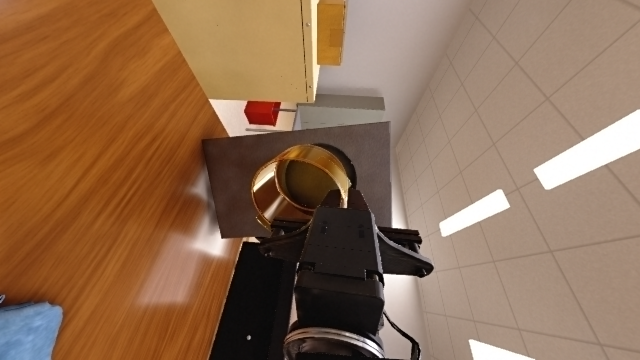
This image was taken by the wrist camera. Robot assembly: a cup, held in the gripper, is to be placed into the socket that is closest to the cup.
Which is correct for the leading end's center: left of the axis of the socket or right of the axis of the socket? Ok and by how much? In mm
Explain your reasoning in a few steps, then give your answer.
Leading end at [309, 180], socket at [318, 181]
Gap along the axis ≈ 21.2 mm
Pushed straight in, it lands at [311, 177]
Its miss has a component of 7.0 px left
Scale that way ≈ 0.87 px/mm
Offset = 7.0 / 0.87 = 8.0 mm
Answer: Left, 8.0 mm
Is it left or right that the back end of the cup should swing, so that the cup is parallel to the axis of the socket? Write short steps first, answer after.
Leading end at [309, 180]
30 mm back along its center line: [301, 196]
If it were straight, that would be at [306, 187]
The difference has a component of 5.7 px left
At about 1.12 px/mm, that's 5.7 / 1.12 = 5.1 mm
Its back end leans asin(5.1 / 30) = 10° that way, so its leading end points right
Answer: Right
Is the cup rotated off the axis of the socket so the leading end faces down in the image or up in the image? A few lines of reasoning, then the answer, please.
Leading end at [309, 180]
30 mm back along its center line: [301, 196]
If it were straight, that would be at [306, 187]
The difference has a component of 10.4 px down in the image
At about 1.09 px/mm, that's 10.4 / 1.09 = 9.5 mm
Its back end leans asin(9.5 / 30) = 18° that way, so its leading end points up in the image
Answer: Up
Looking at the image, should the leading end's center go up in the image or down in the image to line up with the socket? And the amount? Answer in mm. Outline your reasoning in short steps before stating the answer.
Leading end at [309, 180], socket at [318, 181]
Gap along the axis ≈ 21.2 mm
Pushed straight in, it lands at [311, 177]
Its miss has a component of 4.4 px up in the image
Scale that way ≈ 0.86 px/mm
Offset = 4.4 / 0.86 = 5.1 mm
Answer: Down, 5.1 mm
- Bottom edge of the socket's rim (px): [318, 216]
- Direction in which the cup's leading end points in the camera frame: [0.22, -0.49, 0.85]
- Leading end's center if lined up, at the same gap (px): [317, 185]
